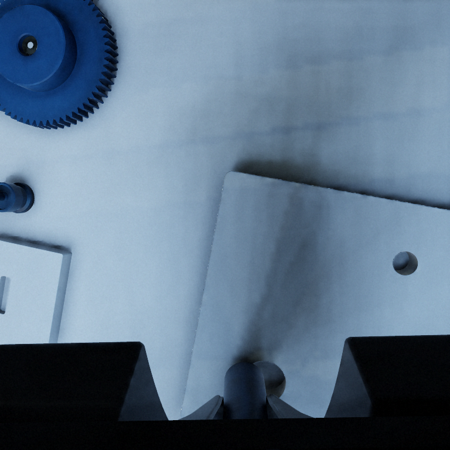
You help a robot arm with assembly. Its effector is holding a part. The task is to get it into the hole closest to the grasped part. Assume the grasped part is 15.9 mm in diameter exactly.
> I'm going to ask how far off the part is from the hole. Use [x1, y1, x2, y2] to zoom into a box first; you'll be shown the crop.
[170, 310, 310, 450]
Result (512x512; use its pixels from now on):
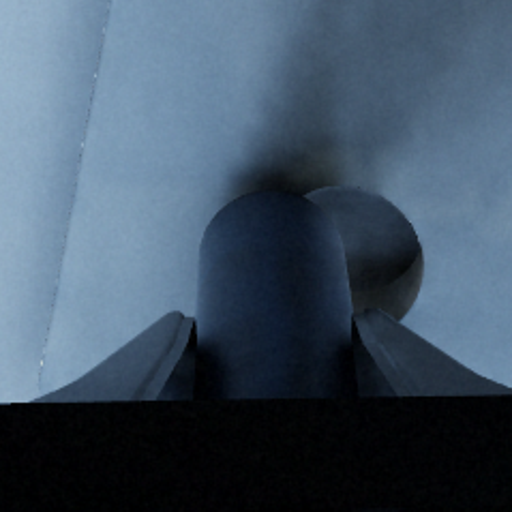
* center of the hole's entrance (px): (344, 263)
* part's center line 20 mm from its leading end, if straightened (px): (249, 336)
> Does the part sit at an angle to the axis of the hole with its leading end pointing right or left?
left
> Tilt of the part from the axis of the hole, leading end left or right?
left
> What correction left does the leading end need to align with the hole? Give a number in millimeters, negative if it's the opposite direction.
-7.8
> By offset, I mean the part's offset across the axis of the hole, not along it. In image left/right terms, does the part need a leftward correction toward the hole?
No
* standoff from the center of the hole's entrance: 3.7 mm
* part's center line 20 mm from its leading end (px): (274, 339)
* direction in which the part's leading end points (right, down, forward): [0.03, -0.05, 1.00]
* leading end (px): (271, 259)
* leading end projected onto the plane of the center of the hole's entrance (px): (275, 247)
